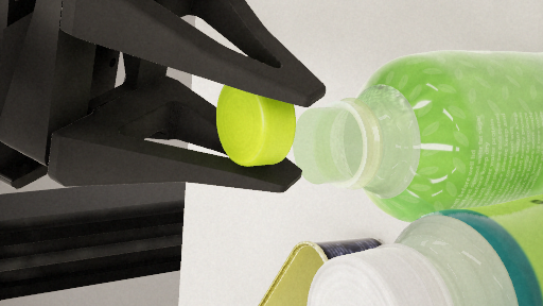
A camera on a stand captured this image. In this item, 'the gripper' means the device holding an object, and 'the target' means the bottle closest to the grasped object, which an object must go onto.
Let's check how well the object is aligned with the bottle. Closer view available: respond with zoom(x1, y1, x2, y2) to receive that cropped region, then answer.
zoom(190, 46, 450, 306)
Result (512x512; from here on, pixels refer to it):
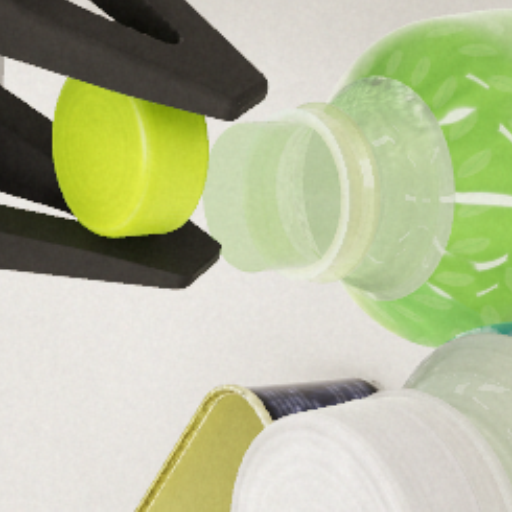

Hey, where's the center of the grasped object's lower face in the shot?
(154, 142)

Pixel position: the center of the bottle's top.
(245, 197)

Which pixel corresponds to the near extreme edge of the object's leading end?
(208, 137)

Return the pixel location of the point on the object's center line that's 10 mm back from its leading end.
(104, 147)

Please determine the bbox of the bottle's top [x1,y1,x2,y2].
[202, 122, 291, 273]

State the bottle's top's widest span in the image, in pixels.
151

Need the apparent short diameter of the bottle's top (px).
89

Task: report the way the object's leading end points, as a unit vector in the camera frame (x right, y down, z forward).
[0.82, -0.09, 0.57]

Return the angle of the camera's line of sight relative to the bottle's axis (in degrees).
53.9

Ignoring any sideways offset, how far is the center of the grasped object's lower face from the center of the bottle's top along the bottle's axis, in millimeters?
14.7 mm

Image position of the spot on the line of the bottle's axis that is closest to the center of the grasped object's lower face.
(173, 203)

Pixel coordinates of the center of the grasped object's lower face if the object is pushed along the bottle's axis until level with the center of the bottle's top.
(226, 138)

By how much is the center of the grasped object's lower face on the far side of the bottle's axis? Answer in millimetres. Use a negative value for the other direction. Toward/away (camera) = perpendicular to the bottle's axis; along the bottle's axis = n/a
+4.3

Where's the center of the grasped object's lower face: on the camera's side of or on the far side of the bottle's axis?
Far side

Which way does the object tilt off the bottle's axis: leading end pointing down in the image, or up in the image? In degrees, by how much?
1.3° up

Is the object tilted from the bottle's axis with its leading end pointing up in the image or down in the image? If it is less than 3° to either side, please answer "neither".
neither
